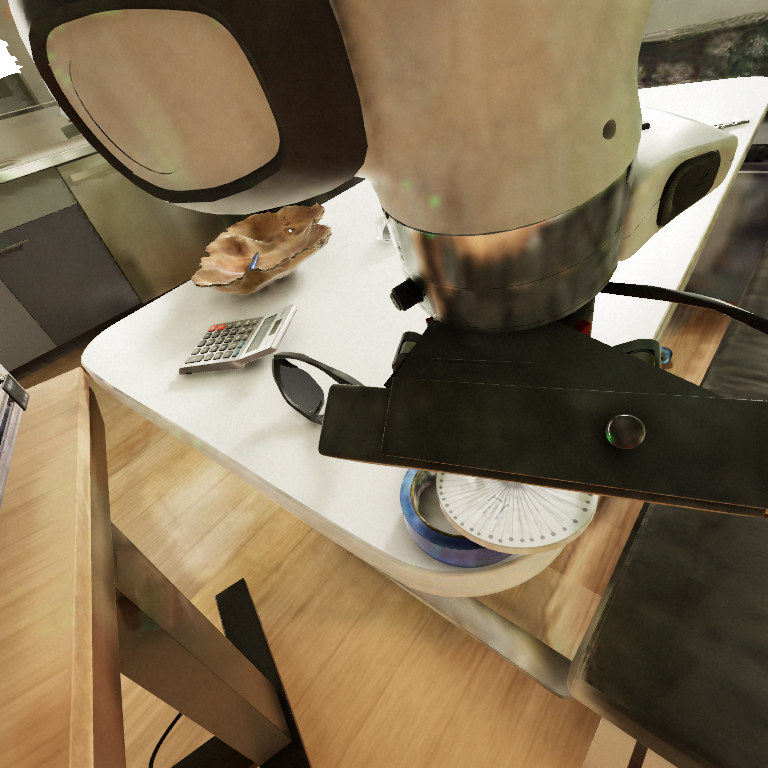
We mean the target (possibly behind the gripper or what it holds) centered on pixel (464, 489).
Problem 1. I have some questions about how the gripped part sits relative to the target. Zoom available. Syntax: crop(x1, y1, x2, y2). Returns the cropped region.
crop(270, 290, 720, 740)
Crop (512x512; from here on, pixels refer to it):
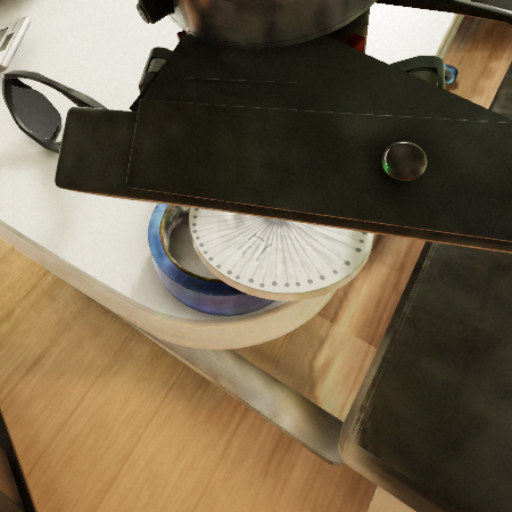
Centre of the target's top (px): (221,226)
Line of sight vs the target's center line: 35.9°
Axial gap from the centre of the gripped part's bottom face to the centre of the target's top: 13.3 mm
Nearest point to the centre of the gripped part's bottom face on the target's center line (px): (219,213)
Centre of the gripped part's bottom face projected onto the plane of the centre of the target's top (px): (276,236)
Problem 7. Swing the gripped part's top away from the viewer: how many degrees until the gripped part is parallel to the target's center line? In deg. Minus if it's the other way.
-3.6
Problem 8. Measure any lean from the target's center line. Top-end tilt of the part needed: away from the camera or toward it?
The top end needs tilting 3.6° toward the camera.
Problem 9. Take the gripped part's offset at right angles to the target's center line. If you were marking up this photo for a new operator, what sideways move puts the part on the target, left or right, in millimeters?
Left, 33.5 mm
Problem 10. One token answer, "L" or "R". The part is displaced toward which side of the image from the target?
R
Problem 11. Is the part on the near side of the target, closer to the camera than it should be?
Yes
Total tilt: 3.6°
